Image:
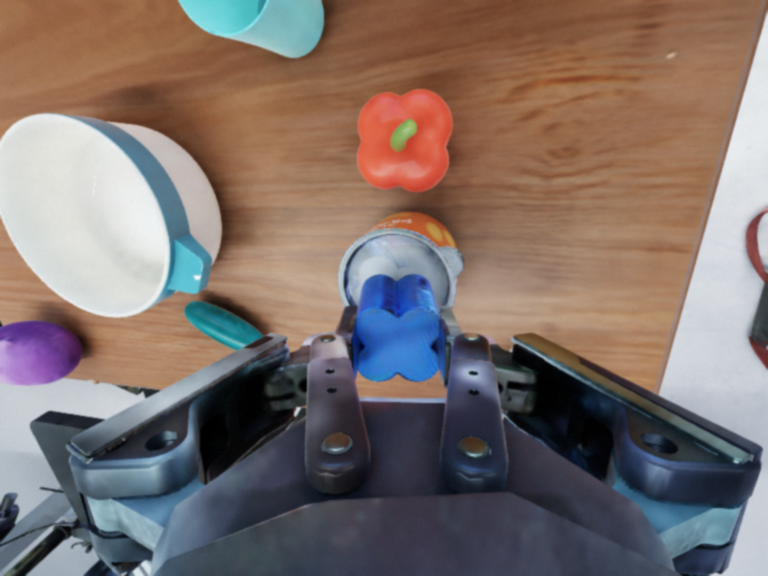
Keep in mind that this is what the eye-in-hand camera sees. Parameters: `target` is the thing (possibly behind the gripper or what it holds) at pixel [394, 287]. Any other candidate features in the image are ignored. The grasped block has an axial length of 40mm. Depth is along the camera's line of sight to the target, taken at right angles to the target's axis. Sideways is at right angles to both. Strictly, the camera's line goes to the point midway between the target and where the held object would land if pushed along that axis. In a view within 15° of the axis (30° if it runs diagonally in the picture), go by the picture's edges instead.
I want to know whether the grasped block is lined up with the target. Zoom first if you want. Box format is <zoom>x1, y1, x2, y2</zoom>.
<zoom>260, 170, 520, 430</zoom>
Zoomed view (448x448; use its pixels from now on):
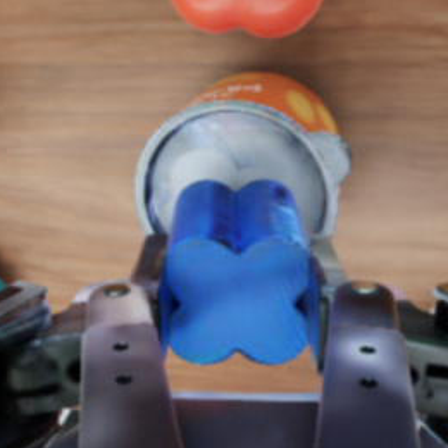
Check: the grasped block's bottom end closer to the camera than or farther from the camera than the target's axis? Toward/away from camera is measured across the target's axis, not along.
farther
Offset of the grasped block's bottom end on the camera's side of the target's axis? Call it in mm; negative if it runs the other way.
-6.7
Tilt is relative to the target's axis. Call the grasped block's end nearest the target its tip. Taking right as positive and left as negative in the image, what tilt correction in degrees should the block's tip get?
11°
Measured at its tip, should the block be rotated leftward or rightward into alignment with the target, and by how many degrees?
Rightward, 11°
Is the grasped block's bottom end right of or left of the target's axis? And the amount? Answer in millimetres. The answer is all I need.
right, 5.2 mm
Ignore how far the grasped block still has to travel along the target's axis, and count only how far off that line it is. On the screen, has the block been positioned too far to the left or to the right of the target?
It has been positioned too far to the right.
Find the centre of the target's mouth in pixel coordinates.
(232, 203)
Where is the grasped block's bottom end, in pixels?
(235, 235)
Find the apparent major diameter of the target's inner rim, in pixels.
185 px
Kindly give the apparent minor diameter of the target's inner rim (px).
167 px
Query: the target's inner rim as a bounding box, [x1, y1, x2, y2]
[144, 111, 325, 283]
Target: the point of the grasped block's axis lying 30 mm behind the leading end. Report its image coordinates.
(236, 284)
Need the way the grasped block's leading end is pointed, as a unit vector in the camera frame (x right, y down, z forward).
[0.02, -0.38, 0.92]
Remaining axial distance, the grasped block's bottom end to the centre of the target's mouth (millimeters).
5.7 mm
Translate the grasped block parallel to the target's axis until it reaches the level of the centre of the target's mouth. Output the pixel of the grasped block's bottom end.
(238, 227)
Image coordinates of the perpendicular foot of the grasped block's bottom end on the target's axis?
(228, 209)
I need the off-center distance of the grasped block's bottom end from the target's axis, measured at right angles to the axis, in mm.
8.5 mm
